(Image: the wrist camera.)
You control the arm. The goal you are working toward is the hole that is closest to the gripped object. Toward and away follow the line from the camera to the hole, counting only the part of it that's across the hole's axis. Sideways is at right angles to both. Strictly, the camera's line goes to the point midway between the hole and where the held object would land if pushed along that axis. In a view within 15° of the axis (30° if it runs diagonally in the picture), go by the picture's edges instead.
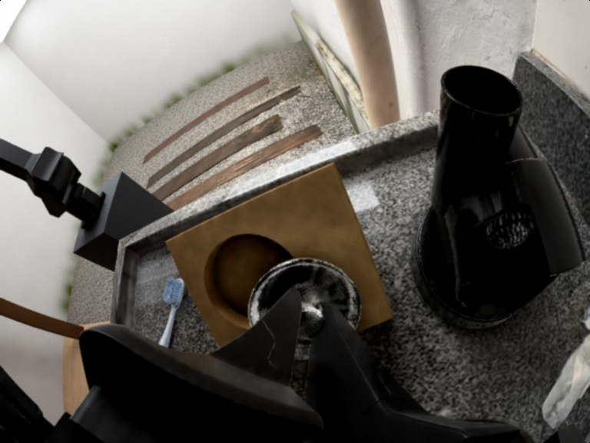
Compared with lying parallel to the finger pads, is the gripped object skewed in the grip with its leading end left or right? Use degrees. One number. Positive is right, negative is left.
0
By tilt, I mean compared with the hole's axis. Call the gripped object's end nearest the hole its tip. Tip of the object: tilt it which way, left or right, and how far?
8° to the right
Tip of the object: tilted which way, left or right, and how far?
8° to the left
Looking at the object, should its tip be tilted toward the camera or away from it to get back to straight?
toward
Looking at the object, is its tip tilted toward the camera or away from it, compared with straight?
away
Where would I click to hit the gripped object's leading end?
(304, 306)
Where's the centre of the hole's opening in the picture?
(251, 285)
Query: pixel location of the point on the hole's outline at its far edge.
(234, 324)
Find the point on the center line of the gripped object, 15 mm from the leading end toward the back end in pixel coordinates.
(307, 323)
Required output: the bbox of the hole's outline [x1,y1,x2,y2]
[203, 233, 303, 330]
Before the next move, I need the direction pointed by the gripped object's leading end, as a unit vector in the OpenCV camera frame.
[-0.04, -0.10, 0.99]
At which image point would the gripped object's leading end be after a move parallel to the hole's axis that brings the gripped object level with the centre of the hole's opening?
(305, 301)
